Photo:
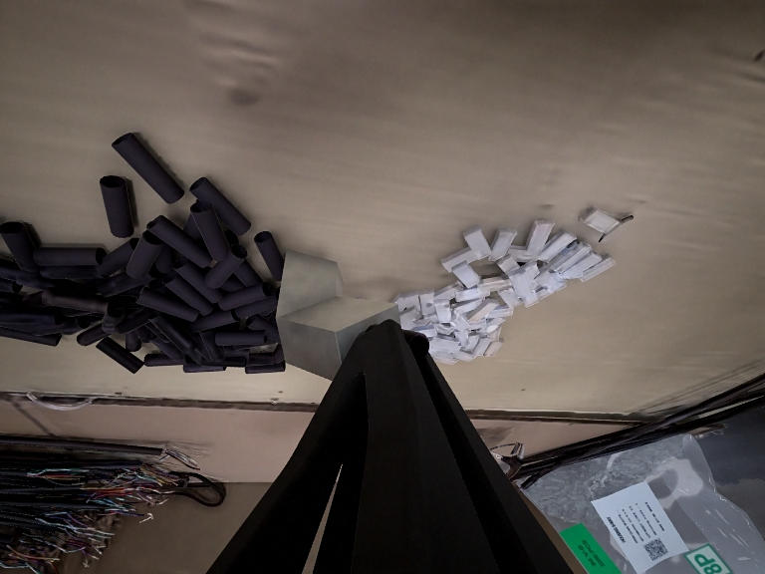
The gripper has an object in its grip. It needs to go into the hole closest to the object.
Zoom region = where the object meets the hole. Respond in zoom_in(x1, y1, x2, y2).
zoom_in(310, 270, 460, 420)
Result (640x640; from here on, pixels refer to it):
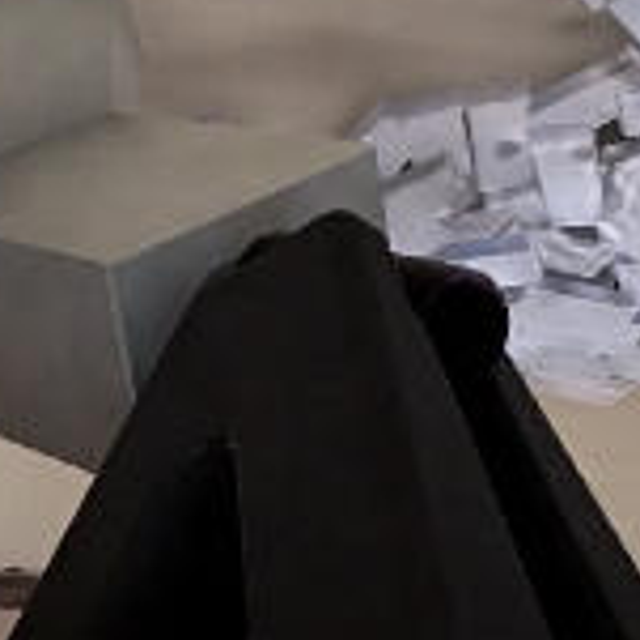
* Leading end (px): (275, 280)
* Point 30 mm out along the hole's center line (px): (618, 419)
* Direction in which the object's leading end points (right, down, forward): [-0.53, -0.01, 0.85]
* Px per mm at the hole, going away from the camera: 10.9
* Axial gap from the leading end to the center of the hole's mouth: 2.7 mm
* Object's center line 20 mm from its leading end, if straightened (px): (520, 333)
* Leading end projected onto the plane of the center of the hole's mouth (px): (247, 273)
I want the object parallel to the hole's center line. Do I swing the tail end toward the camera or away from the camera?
Away
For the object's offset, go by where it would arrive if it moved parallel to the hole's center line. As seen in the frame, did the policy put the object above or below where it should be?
Above
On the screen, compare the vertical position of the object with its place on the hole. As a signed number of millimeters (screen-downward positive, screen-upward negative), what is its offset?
-3.3 mm
